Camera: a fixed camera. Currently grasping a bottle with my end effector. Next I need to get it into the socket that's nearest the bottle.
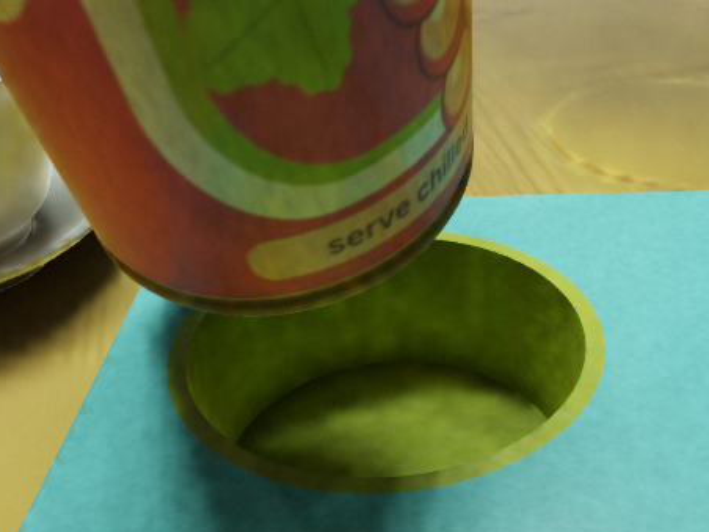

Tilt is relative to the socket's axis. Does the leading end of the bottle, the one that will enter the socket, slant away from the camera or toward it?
away

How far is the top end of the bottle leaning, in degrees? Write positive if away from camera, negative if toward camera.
-19°

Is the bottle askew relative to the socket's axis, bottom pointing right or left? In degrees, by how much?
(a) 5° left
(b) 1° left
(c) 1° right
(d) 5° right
d

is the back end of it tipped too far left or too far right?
left

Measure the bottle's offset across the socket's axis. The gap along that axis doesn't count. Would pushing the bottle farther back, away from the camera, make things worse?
Yes

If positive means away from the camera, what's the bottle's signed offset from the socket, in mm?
+18 mm

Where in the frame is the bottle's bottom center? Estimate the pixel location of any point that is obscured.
x=280, y=162

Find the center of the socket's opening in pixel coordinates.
x=384, y=337

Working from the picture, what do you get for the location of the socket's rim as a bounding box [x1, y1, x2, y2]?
[185, 237, 585, 477]

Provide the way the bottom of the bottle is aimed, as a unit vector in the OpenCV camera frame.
[0.10, 0.46, 0.88]

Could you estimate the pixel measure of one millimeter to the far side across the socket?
3.4

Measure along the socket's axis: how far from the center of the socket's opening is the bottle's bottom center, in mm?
25 mm

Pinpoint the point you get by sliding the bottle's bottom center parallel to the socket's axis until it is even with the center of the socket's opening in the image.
x=300, y=290

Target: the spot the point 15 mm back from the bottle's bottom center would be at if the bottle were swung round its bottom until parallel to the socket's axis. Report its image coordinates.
x=265, y=69
